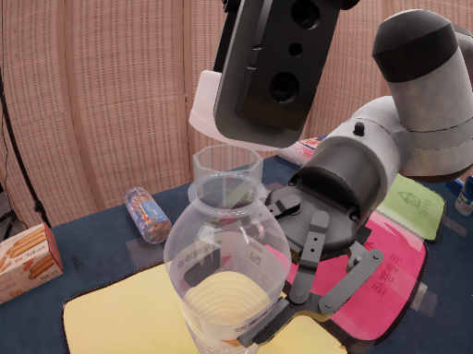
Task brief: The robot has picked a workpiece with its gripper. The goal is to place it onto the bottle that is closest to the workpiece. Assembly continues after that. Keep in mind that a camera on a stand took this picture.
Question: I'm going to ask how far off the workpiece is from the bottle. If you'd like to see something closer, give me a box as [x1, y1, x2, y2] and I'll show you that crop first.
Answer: [140, 80, 290, 230]
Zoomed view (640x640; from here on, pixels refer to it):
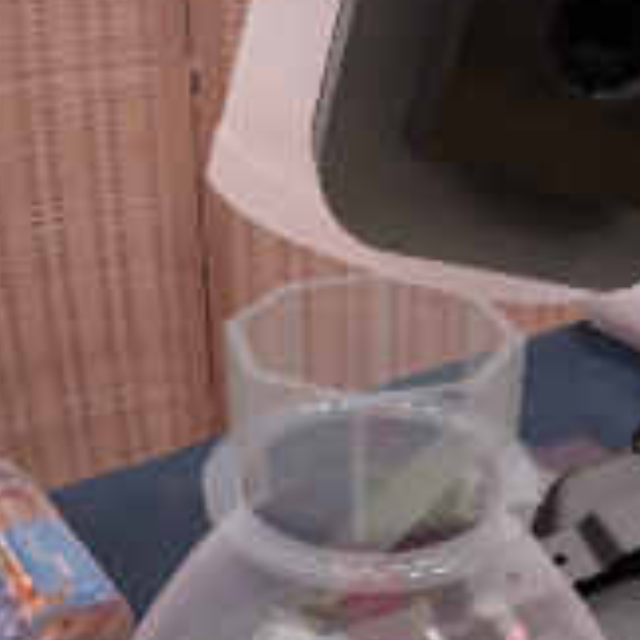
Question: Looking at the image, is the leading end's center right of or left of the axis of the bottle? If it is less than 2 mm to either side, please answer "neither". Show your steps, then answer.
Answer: Leading end at (407, 215), bottle at (373, 328)
Gap along the axis ≈ 11.6 mm
Pushed straight on, it lands at (403, 347)
Its miss has a component of 30.3 px right
Scale that way ≈ 11.73 px/mm
Offset = 30.3 / 11.73 = 2.6 mm
Final answer: Right
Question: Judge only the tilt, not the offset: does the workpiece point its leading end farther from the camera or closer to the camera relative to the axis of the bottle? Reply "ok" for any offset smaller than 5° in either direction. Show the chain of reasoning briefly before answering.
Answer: If it were straight, the workpiece would be seen about 72° from end-on
It's seen about 75° from end-on
Its rear end leans 75 - 72 = 3° farther from the camera, so its leading end points closer to the camera
Final answer: ok
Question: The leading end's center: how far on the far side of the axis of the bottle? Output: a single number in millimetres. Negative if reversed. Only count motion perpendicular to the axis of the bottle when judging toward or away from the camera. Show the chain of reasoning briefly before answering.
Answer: Leading end at (407, 215), bottle at (373, 328)
Gap along the axis ≈ 11.6 mm
Pushed straight on, it lands at (403, 347)
Its miss has a component of 18.6 px closer to the camera
Scale that way ≈ 5.02 px/mm
Offset = 18.6 / 5.02 = 3.7 mm
Final answer: -3.7
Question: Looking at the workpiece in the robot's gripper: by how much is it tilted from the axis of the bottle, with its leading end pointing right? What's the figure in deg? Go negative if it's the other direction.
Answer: -14
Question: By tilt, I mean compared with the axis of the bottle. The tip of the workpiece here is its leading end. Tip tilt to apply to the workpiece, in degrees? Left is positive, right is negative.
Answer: -14°
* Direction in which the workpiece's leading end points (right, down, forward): [-0.28, 0.85, 0.44]
